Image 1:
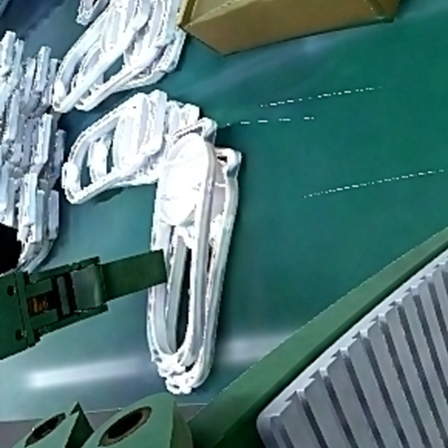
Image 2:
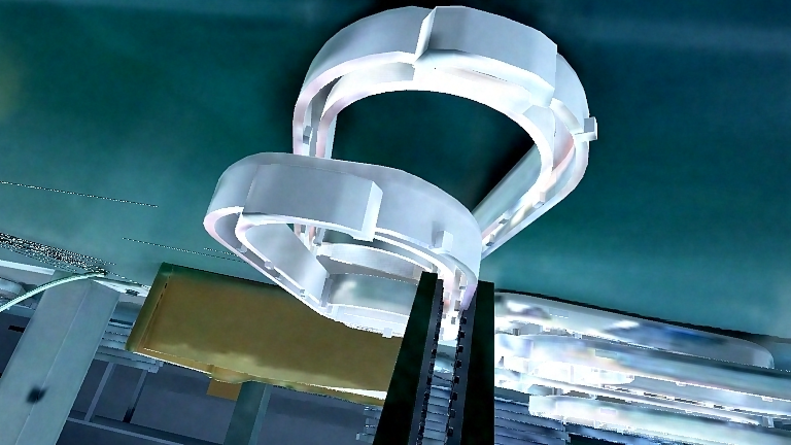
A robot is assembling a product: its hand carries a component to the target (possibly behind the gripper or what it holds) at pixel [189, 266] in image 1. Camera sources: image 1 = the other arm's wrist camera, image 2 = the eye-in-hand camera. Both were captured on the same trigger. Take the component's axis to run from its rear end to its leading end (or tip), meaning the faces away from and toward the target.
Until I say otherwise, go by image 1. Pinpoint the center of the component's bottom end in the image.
[186, 249]

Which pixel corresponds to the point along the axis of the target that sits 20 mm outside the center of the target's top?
[169, 264]

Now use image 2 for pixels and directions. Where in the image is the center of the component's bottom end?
[378, 266]

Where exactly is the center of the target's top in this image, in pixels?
[387, 241]

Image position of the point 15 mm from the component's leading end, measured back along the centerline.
[370, 308]

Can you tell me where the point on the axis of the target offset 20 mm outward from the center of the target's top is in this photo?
[374, 299]

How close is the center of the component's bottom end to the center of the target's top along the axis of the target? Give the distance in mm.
5.4 mm

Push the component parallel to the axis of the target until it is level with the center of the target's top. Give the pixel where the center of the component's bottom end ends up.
[381, 251]

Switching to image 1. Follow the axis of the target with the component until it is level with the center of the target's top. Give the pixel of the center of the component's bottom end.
[192, 250]

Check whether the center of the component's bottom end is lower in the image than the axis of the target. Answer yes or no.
No

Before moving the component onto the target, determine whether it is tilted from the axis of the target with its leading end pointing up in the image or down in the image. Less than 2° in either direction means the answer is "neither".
Down
